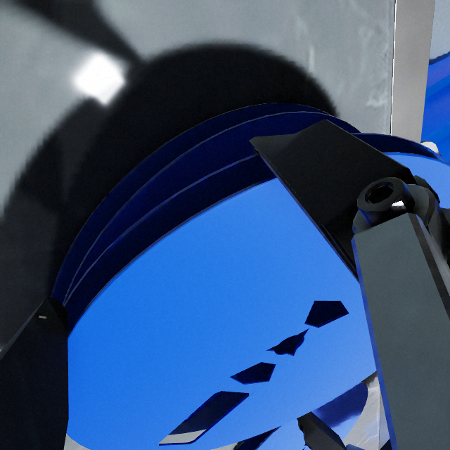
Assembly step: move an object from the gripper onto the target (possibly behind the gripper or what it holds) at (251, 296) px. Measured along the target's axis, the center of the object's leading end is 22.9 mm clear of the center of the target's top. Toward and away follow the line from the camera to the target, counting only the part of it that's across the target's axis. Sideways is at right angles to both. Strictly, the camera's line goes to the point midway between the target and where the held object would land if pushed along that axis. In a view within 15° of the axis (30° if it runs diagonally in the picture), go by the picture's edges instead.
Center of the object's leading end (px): [276, 321]
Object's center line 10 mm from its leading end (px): [287, 341]
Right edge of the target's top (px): [382, 169]
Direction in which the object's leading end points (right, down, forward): [-0.36, -0.64, 0.68]
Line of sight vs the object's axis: 62°
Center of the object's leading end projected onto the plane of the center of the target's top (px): [245, 288]
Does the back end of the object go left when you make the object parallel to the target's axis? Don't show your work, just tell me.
No
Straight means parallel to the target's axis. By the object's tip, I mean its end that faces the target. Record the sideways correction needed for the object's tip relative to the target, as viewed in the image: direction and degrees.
Left, 13°
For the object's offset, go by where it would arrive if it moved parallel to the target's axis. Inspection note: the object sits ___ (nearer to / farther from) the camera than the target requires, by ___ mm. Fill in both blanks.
Nearer to, 8.4 mm
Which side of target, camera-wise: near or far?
Near.
